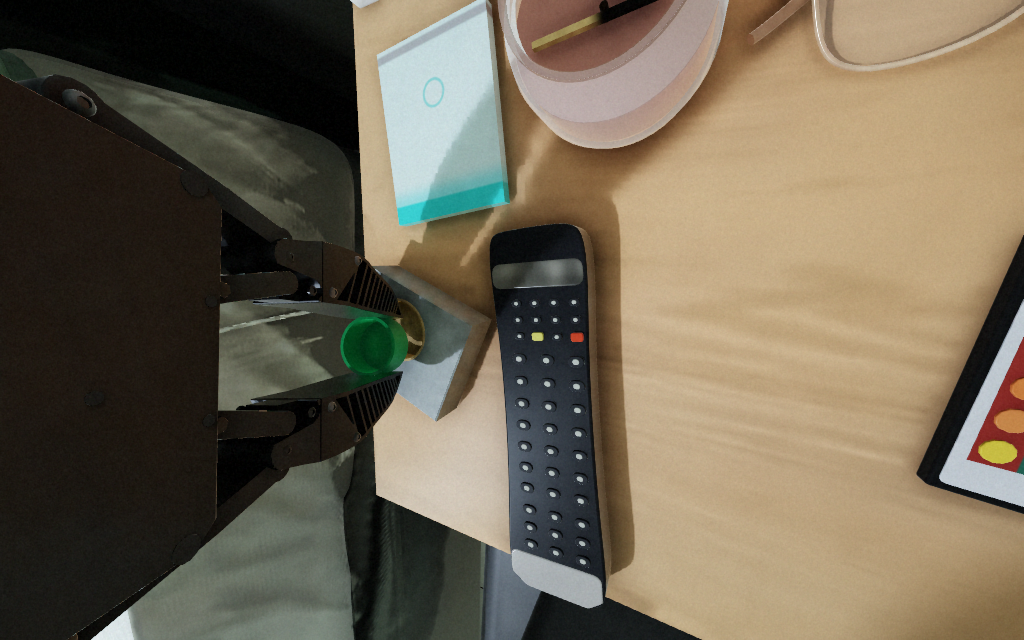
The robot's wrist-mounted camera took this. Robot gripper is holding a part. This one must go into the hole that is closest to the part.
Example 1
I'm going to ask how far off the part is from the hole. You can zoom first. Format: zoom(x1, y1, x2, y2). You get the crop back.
zoom(300, 260, 460, 420)
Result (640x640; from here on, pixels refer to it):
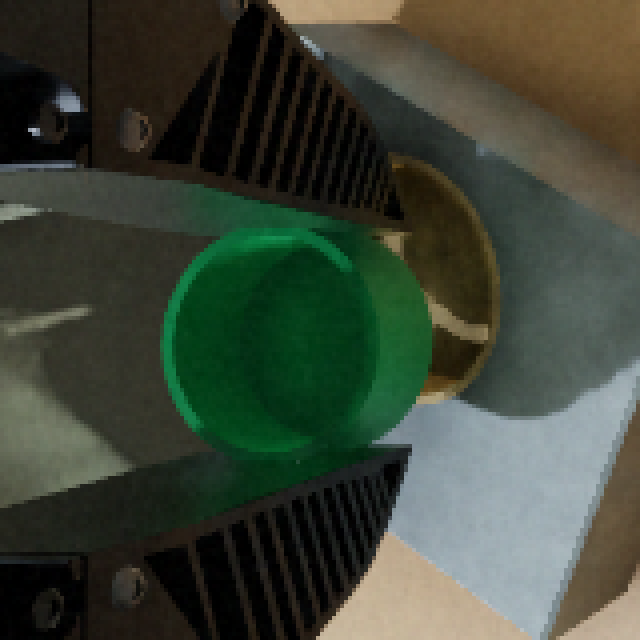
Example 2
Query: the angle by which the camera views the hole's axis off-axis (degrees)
45°
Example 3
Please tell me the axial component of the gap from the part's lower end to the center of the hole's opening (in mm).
5.8 mm
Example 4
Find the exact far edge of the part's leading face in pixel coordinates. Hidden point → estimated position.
(237, 361)
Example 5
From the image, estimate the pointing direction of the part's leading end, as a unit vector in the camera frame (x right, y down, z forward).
[0.19, 0.04, 0.98]
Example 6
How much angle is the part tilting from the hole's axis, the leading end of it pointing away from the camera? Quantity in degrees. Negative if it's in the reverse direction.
+17
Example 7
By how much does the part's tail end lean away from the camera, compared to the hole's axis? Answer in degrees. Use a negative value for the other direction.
-17
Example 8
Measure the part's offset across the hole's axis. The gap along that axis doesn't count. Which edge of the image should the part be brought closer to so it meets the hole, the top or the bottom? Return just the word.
top
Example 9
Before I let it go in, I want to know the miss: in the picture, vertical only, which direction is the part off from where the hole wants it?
Down
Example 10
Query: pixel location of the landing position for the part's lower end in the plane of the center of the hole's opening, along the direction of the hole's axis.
(367, 331)
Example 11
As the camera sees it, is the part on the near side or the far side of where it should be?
the far side
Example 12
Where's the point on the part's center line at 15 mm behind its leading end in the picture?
(268, 343)
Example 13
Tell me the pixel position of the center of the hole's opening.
(399, 280)
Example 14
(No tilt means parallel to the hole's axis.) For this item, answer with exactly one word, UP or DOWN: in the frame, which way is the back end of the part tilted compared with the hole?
UP
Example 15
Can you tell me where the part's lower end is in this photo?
(335, 340)
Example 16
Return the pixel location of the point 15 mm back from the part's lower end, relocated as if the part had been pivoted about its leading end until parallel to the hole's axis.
(244, 366)
